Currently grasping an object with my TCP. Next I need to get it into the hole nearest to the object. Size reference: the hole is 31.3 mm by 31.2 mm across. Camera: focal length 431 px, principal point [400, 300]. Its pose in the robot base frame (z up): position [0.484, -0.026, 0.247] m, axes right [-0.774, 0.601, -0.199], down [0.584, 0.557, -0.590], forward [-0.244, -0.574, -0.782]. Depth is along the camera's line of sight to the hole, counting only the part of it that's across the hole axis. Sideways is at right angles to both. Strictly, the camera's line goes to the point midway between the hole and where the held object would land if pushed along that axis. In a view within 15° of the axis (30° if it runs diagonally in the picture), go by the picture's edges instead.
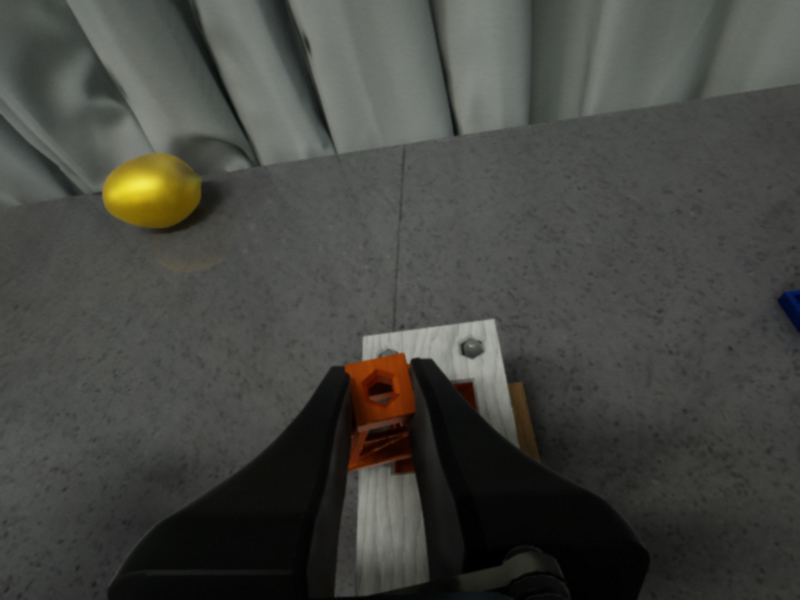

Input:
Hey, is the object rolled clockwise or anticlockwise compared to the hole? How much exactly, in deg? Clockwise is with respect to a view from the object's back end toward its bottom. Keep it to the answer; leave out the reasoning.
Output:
11° anticlockwise

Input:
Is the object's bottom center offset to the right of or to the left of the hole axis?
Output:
left

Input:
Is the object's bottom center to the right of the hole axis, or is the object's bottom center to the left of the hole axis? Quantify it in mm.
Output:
16.5 mm left

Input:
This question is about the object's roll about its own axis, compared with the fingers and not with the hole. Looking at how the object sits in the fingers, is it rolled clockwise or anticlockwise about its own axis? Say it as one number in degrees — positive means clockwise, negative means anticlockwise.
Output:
-11

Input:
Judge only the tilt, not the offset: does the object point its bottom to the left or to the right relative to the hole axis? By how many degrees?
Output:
8° left

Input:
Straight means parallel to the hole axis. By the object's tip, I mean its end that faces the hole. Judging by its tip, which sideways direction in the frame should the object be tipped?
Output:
Right

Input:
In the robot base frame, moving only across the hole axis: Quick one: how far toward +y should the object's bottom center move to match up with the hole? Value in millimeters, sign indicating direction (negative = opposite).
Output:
11.4

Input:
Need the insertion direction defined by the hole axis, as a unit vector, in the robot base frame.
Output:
[0.00, 0.00, -1.00]

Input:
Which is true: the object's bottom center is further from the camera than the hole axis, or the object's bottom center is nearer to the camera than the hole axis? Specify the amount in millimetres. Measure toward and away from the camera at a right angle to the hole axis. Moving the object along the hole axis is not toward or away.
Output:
7.9 mm further

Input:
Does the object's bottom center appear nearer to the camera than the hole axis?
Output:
no

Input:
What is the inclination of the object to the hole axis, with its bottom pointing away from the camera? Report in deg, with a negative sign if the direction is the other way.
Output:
16

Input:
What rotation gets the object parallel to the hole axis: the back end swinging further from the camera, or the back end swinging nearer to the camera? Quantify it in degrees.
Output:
16° further

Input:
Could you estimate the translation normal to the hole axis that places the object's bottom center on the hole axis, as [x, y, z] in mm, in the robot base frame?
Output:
[-14.3, 11.4, 0.0]

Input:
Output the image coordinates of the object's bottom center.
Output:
[380, 418]

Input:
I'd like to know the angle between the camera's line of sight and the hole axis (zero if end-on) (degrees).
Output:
22

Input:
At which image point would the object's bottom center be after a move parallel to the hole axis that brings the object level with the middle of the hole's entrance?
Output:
[385, 427]

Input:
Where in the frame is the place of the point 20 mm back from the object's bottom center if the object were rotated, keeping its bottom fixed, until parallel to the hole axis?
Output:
[365, 395]

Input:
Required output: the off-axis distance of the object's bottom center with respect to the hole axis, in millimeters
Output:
18.3
